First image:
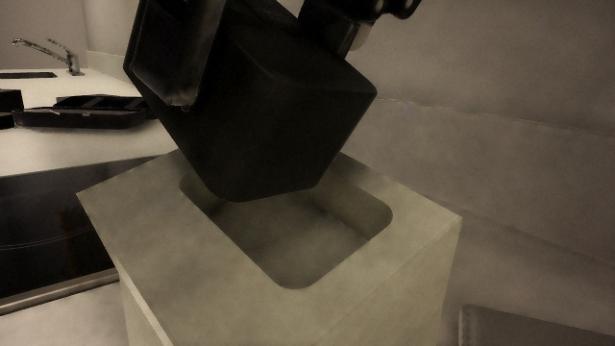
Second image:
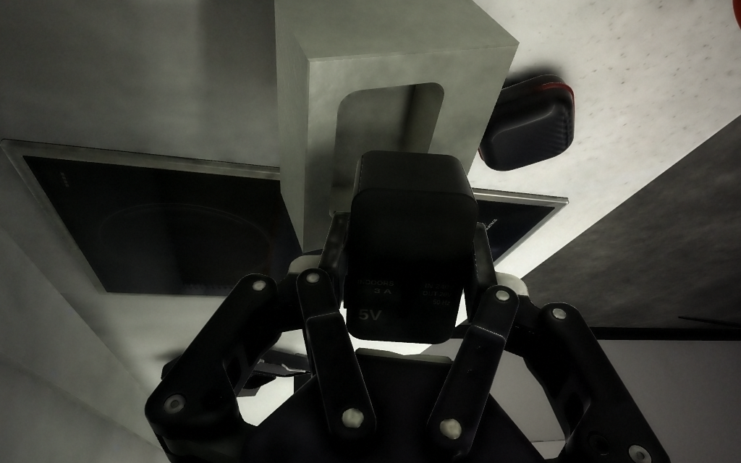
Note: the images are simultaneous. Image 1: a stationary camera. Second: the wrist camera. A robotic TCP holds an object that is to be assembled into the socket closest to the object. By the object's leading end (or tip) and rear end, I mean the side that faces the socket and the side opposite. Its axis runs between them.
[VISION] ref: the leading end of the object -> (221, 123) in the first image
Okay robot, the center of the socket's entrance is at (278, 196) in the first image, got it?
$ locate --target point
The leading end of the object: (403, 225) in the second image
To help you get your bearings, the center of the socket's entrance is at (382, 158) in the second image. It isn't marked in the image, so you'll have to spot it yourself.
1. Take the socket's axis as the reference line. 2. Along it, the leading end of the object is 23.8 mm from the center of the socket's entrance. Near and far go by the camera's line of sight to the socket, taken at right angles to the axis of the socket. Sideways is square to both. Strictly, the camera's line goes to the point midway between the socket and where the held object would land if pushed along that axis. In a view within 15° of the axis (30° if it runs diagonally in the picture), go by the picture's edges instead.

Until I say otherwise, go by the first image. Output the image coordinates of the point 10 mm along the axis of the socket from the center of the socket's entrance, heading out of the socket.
(275, 174)

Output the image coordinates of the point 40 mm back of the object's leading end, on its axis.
(266, 22)

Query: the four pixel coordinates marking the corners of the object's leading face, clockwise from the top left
(114, 59), (222, 71), (326, 186), (219, 209)

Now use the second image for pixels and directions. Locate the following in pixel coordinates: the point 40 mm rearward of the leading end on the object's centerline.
(407, 275)

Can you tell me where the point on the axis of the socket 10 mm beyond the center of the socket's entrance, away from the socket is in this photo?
(390, 172)

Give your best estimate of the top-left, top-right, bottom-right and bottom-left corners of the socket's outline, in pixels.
(339, 92), (448, 80), (412, 205), (327, 222)

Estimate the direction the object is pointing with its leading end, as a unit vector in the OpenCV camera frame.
[0.03, -0.51, 0.86]

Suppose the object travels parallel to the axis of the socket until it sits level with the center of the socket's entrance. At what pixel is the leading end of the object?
(384, 191)

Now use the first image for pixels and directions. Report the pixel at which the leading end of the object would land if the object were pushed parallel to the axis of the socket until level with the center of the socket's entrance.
(233, 176)

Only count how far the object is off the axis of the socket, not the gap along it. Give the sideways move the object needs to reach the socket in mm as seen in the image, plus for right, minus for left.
+15.4 mm

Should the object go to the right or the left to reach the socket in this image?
The right

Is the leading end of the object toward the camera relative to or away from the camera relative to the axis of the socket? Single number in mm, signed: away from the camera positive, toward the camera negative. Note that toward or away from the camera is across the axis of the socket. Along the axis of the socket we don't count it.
+17.9

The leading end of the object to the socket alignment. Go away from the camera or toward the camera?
Toward
